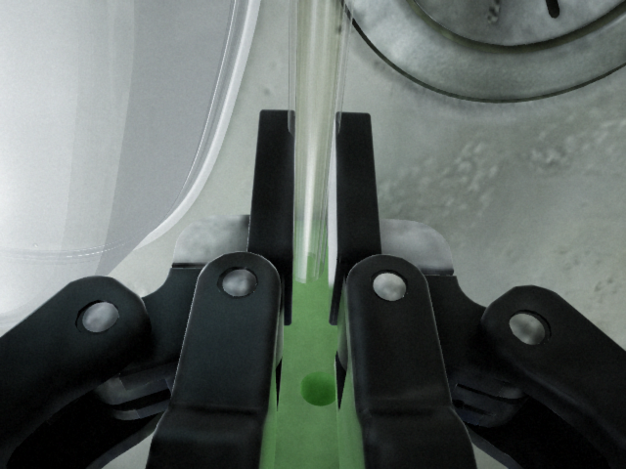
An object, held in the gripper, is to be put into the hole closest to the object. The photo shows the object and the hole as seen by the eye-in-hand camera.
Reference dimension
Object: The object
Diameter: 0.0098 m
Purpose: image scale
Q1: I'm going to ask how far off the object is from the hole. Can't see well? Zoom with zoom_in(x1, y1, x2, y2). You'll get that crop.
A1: zoom_in(120, 109, 480, 469)
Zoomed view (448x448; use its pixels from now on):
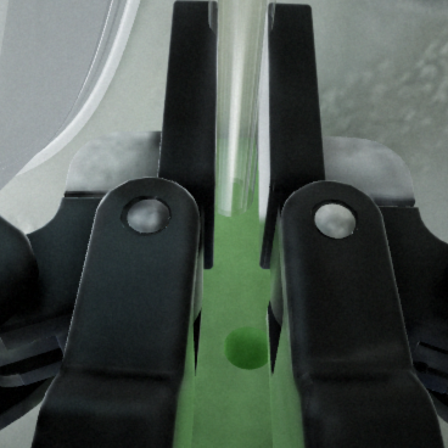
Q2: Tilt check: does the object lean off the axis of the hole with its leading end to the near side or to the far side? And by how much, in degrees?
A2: far side, 15 degrees
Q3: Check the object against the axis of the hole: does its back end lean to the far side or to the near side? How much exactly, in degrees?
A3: near side, 15 degrees
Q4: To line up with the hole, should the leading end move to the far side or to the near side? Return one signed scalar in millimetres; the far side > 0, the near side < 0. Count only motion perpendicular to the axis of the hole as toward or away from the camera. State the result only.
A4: -22
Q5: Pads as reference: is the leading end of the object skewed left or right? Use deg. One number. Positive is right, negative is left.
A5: 0
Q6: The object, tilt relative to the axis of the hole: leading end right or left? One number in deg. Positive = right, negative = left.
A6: -1
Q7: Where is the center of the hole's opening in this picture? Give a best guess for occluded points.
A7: [248, 347]
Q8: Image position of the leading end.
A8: [230, 196]
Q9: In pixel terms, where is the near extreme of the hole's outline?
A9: [247, 369]
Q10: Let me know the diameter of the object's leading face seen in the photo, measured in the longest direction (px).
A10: 46 px
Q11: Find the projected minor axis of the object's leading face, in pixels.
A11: 39 px
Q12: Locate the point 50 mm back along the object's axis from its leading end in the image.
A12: [240, 29]
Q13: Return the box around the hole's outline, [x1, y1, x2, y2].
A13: [223, 326, 273, 369]
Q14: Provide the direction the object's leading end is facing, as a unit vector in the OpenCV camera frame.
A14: [-0.04, 0.56, 0.83]
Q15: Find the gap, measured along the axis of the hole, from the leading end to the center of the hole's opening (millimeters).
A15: 22 mm
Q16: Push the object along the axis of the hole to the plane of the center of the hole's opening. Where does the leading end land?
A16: [227, 266]
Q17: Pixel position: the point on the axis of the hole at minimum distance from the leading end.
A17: [253, 278]
